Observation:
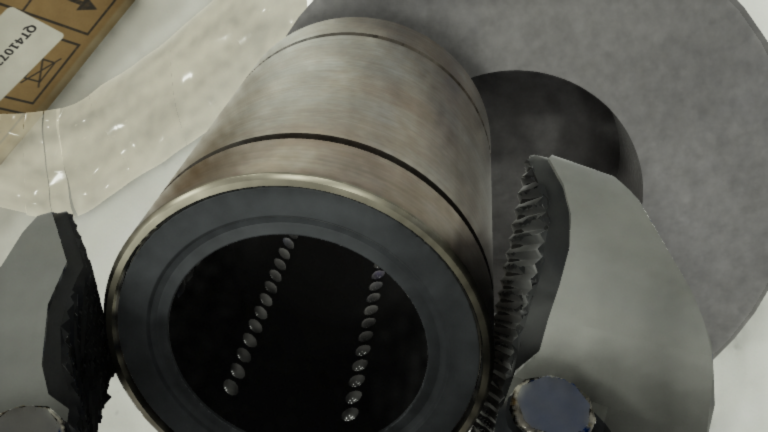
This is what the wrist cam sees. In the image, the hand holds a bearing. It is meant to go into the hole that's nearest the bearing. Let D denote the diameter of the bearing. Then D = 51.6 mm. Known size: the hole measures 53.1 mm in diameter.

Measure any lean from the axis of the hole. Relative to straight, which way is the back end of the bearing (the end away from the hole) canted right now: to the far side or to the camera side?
Far side

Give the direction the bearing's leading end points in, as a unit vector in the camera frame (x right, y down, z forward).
[0.10, -0.47, 0.88]

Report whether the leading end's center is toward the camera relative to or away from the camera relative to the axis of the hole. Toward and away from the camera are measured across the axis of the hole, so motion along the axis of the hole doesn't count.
Toward

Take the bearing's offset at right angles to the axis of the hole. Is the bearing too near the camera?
Yes

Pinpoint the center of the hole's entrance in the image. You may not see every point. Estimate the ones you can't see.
(512, 197)

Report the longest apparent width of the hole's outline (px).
257 px

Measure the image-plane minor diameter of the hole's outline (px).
242 px

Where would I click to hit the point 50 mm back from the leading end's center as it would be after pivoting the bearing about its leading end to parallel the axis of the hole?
(314, 223)

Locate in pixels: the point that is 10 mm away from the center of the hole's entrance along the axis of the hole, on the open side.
(513, 212)

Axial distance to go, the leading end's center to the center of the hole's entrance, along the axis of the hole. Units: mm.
6.0 mm

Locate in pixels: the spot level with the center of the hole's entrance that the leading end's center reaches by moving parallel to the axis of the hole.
(365, 136)

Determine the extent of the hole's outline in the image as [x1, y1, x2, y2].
[385, 70, 642, 313]

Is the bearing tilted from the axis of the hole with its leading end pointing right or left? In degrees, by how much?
Left, 2.1°

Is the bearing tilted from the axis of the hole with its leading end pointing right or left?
Left

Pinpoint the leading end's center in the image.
(361, 143)

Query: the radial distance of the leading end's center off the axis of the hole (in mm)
33.2 mm
